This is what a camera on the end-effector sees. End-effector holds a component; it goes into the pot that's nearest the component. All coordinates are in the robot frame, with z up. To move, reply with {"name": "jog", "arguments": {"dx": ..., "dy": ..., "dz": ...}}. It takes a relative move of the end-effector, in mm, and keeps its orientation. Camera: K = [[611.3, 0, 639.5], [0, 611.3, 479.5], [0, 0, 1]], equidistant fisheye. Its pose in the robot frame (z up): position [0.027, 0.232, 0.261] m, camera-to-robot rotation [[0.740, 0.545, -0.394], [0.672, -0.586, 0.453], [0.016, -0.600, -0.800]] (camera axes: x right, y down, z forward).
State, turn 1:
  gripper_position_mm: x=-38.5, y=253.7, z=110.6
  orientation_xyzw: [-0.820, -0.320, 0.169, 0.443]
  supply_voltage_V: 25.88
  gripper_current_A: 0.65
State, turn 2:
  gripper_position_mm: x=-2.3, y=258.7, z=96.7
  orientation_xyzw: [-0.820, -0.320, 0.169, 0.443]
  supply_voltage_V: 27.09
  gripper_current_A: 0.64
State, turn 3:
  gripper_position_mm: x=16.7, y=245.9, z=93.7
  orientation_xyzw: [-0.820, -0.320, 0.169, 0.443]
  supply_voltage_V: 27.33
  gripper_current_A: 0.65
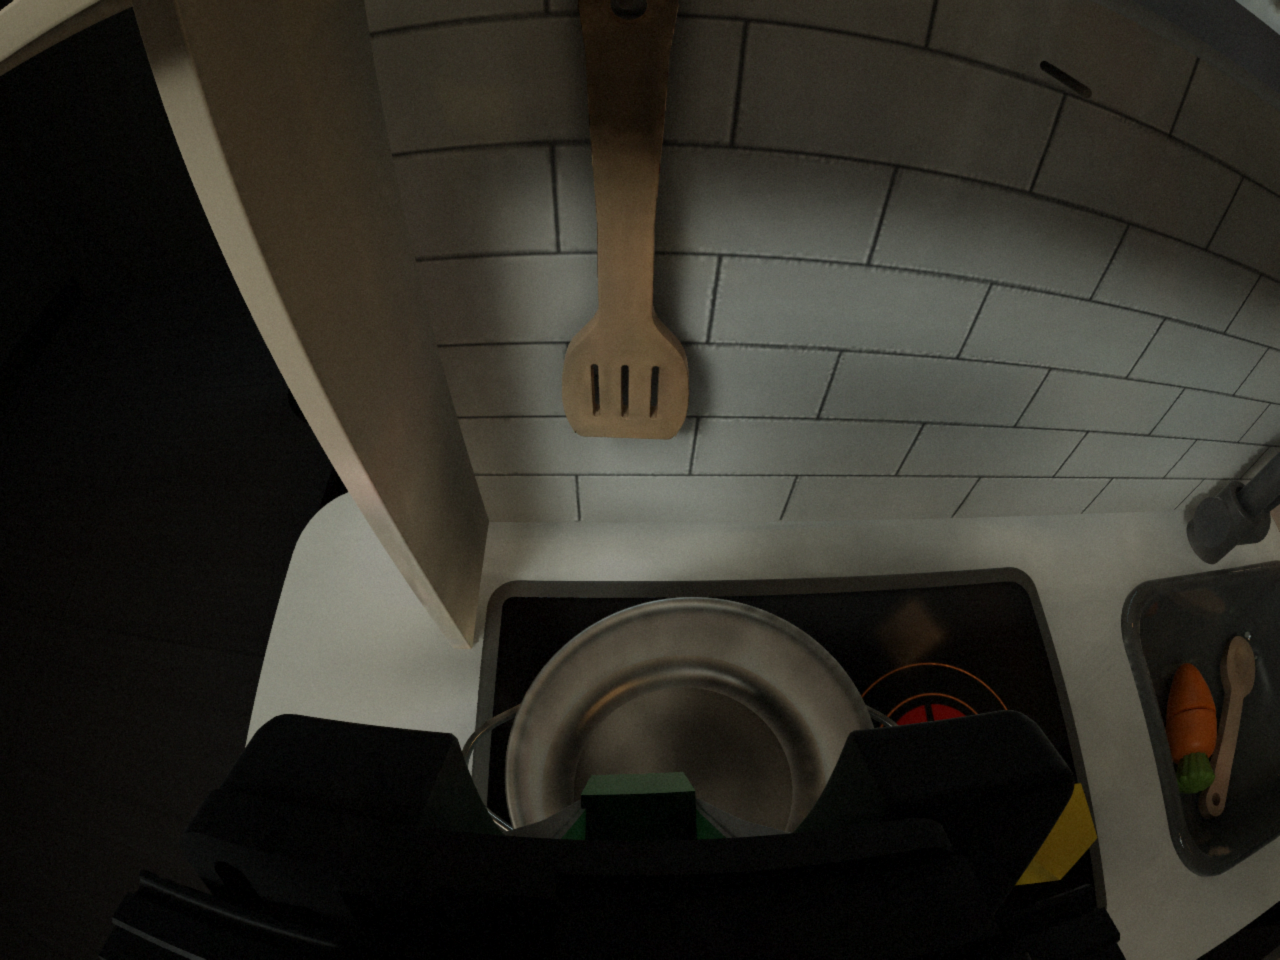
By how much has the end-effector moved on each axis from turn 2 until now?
x=19.0, y=-12.8, z=-3.0
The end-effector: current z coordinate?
93.7 mm
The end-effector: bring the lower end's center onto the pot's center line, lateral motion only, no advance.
{"name": "jog", "arguments": {"dx": -0.9, "dy": 28.7, "dz": 0.0}}
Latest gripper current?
0.65 A
